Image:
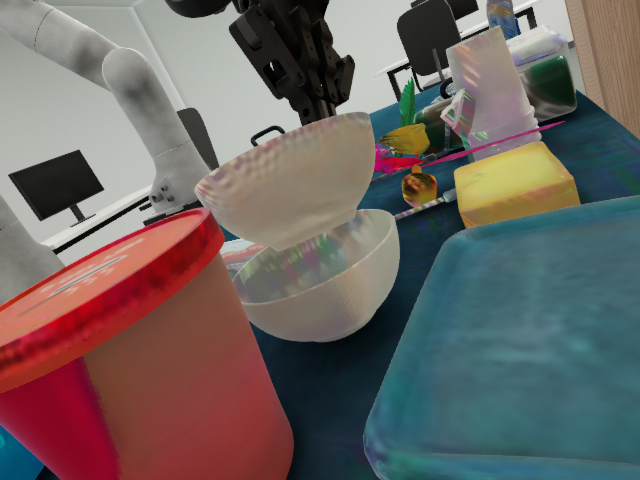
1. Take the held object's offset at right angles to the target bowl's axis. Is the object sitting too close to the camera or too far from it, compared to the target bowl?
Too close
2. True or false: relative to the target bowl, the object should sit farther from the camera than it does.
True
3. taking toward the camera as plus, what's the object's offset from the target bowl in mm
+4 mm
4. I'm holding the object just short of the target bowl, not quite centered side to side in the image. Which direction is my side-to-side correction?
Leftward.
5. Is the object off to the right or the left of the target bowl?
It's off to the right.
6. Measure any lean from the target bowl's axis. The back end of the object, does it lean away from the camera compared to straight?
Yes
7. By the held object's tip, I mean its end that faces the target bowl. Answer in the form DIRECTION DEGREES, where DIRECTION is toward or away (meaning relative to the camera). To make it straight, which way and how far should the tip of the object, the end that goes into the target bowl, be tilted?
away 16
